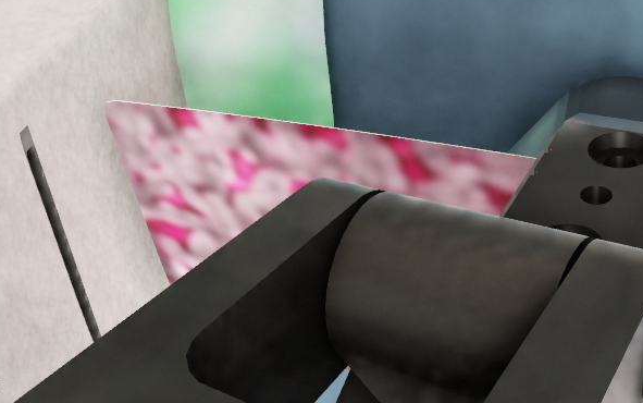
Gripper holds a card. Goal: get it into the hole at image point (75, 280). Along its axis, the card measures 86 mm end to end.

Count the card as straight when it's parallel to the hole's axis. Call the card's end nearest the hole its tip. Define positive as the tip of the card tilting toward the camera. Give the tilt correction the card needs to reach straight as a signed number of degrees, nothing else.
10

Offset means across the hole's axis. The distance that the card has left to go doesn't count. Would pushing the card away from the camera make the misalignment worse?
Yes

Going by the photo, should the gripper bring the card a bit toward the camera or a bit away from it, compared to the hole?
A bit toward the camera, 10.8 mm.

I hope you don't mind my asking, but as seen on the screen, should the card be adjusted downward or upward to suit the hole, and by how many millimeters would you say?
Downward, 12.4 mm

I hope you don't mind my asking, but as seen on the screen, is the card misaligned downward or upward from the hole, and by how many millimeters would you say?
Upward, 12.4 mm
